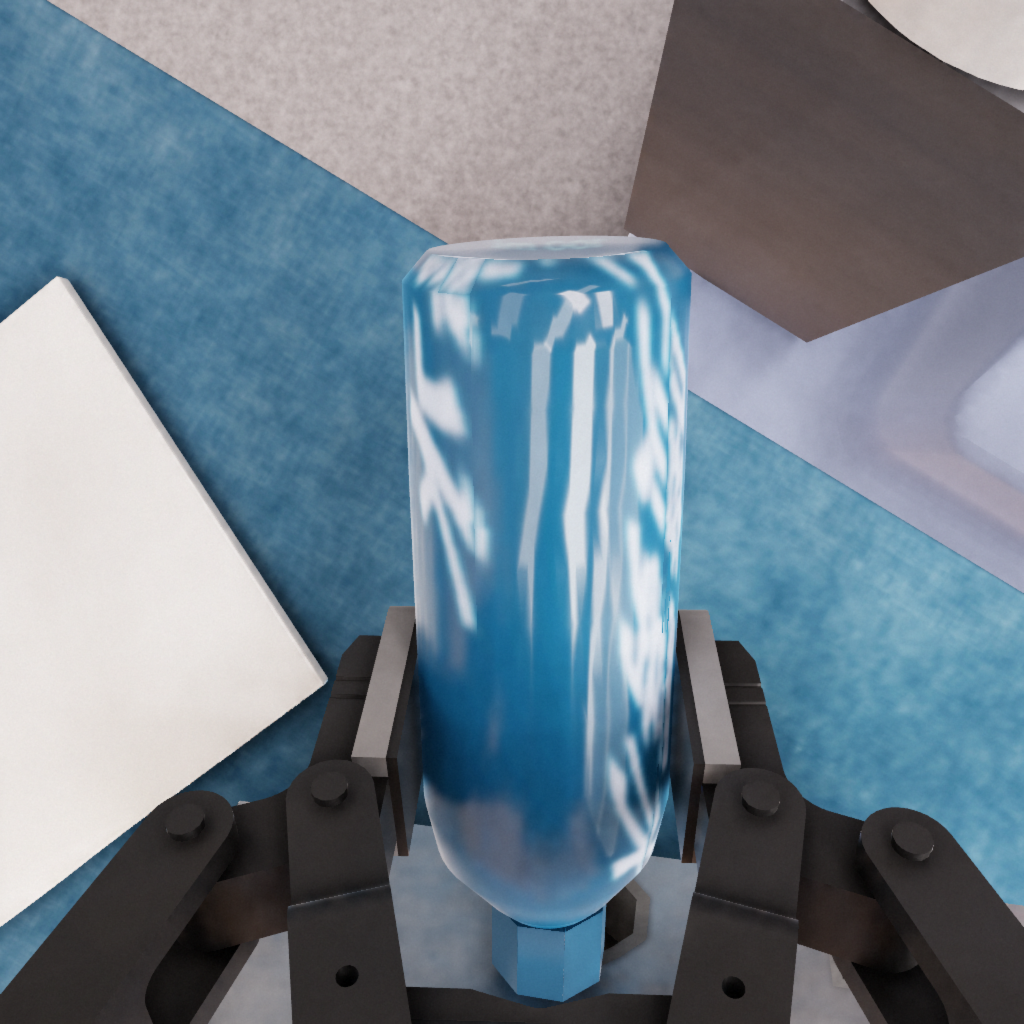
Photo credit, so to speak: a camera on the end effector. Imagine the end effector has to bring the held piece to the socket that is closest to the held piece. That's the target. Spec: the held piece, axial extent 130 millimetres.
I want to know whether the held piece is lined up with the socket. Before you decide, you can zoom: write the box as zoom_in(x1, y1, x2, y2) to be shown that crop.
zoom_in(330, 564, 790, 1024)
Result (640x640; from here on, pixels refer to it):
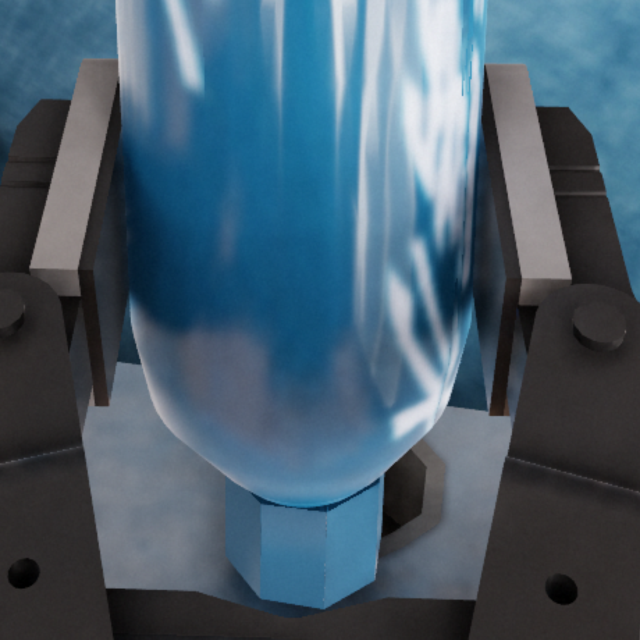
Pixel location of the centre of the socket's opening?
(349, 478)
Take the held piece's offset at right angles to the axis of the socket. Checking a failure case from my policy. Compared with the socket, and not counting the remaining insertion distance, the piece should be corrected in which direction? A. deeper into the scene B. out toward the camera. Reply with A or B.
A
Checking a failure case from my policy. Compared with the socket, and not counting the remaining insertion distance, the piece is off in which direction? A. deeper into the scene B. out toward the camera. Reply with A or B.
B
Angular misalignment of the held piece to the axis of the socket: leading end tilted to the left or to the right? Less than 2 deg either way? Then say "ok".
ok
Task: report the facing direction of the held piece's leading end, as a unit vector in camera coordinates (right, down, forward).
[0.01, 0.94, 0.35]
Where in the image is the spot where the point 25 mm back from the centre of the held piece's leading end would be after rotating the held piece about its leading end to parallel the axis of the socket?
(306, 401)
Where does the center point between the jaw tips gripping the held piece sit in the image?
(301, 141)
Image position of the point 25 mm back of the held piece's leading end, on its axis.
(304, 394)
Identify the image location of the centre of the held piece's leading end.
(304, 545)
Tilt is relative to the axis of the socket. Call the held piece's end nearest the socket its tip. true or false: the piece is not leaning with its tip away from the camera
true
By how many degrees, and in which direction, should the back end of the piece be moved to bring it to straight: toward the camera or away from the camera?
2.8°, toward the camera
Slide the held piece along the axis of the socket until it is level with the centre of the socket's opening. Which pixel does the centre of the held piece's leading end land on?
(304, 563)
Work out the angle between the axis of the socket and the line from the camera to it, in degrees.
44.6
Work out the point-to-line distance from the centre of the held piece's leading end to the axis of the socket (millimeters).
16.7
